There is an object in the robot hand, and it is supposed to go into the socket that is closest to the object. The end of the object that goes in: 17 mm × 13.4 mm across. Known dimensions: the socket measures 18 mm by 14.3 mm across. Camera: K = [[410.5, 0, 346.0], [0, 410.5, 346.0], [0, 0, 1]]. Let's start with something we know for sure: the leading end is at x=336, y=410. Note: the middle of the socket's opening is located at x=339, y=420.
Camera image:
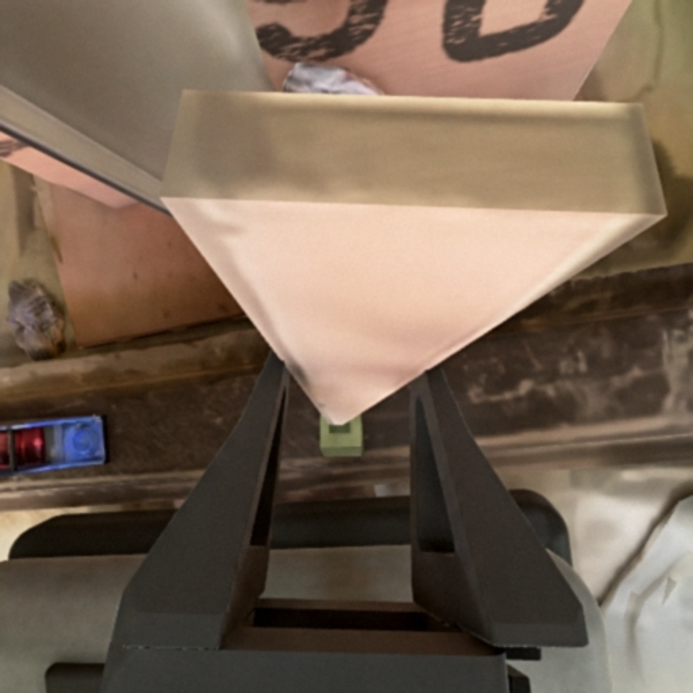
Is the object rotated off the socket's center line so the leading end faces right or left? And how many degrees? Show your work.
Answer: Leading end at x=336, y=410
50 mm back along its center line: x=340, y=395
If it were straight, that would be at x=332, y=387
The difference has a component of 8.1 px right
At about 1.95 px/mm, that's 8.1 / 1.95 = 4.2 mm
Its tail end leans asin(4.2 / 50) = 5° that way, so its leading end points left
Answer: 5° left

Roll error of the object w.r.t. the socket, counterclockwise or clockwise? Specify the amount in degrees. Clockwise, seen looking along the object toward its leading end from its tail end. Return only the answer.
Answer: 3° clockwise

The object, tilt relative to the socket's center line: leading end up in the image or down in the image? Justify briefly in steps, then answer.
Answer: Leading end at x=336, y=410
50 mm back along its center line: x=340, y=395
If it were straight, that would be at x=332, y=387
The difference has a component of 8.4 px down in the image
At about 1.89 px/mm, that's 8.4 / 1.89 = 4.4 mm
Its tail end leans asin(4.4 / 50) = 5° that way, so its leading end points up in the image
Answer: Up

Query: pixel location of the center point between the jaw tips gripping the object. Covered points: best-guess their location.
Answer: x=353, y=346

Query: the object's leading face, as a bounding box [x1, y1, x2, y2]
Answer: [328, 397, 344, 425]

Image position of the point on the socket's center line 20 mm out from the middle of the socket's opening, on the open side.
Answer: x=338, y=413

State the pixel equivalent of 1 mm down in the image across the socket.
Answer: 1.4

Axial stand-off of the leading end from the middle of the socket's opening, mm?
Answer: Can't tell exactly from nearly end-on: probably 23 to 53 mm. A side view would settle it.

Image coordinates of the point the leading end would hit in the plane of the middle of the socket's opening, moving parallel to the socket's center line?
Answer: x=338, y=420
